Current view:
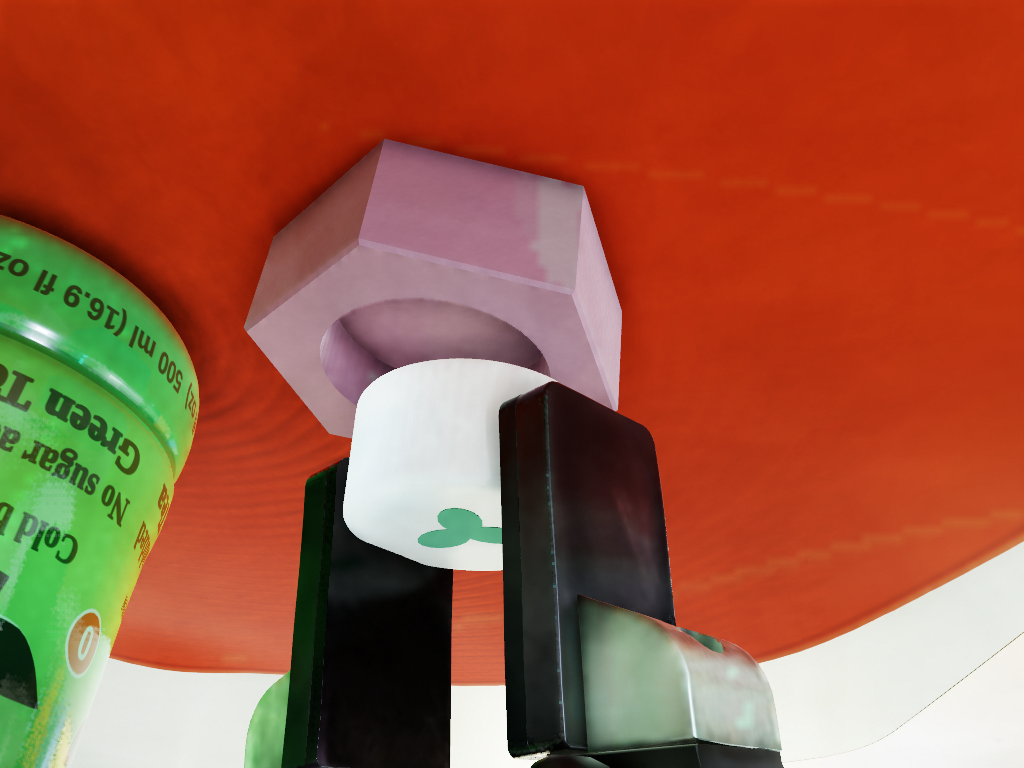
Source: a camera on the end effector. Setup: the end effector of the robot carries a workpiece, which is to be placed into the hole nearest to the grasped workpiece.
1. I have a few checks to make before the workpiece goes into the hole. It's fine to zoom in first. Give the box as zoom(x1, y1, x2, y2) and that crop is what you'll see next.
zoom(300, 158, 910, 768)
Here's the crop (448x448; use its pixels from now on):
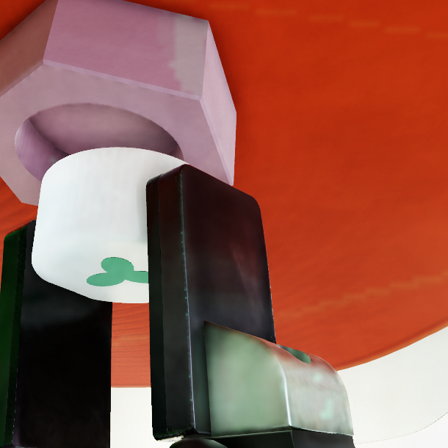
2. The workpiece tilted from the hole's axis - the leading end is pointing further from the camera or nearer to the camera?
Nearer
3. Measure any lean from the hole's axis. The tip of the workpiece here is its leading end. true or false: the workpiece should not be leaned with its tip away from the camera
false
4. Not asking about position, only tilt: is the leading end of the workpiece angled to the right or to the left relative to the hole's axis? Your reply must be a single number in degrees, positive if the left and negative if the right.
+3.5
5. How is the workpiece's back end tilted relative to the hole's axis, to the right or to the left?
Right
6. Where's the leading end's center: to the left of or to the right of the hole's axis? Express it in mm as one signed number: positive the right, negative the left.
+6.1
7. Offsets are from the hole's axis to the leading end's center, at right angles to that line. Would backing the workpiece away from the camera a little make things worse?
No
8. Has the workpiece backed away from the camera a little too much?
No
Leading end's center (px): (127, 189)
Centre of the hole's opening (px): (99, 158)
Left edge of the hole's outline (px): (14, 144)
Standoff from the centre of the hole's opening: 8.0 mm
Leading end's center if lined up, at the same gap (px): (93, 193)
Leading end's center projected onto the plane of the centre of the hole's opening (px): (133, 153)
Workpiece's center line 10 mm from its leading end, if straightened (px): (120, 238)
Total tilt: 5.3°
